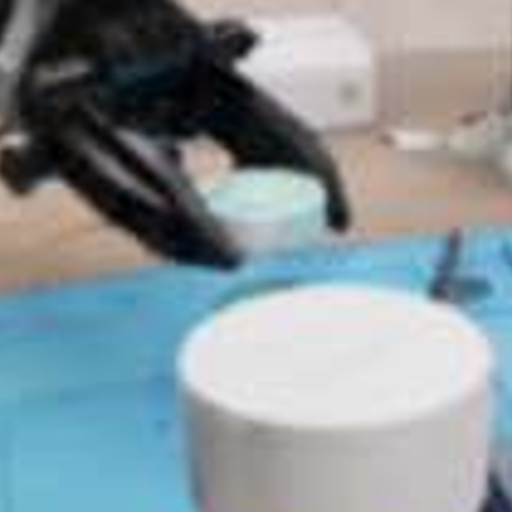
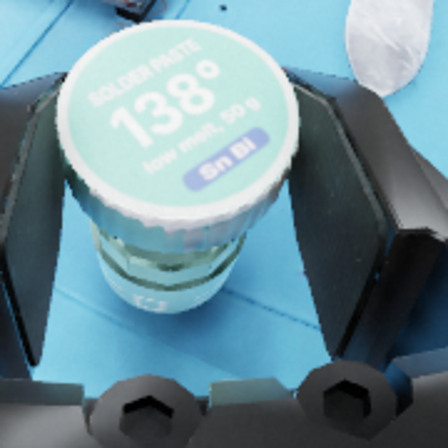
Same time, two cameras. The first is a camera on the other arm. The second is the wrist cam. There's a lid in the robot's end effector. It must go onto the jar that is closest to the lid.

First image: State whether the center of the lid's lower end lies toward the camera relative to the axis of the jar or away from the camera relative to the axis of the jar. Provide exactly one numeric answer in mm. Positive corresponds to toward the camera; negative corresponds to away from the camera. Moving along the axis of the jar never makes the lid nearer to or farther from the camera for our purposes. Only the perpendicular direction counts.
-2
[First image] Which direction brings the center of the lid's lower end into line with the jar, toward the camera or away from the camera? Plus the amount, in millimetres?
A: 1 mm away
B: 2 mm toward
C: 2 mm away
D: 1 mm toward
B
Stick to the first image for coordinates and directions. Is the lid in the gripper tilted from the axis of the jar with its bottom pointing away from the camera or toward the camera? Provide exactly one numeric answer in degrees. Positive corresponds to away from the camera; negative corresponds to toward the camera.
1
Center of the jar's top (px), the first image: (268, 303)
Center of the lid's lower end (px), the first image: (260, 229)
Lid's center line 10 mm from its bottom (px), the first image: (258, 198)
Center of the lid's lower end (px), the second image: (175, 149)
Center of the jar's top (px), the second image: (170, 198)
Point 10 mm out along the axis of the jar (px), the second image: (172, 175)
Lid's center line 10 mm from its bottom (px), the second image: (178, 114)
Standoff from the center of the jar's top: 24 mm
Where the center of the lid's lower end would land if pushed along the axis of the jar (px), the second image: (170, 209)
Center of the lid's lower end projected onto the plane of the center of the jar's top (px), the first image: (263, 301)
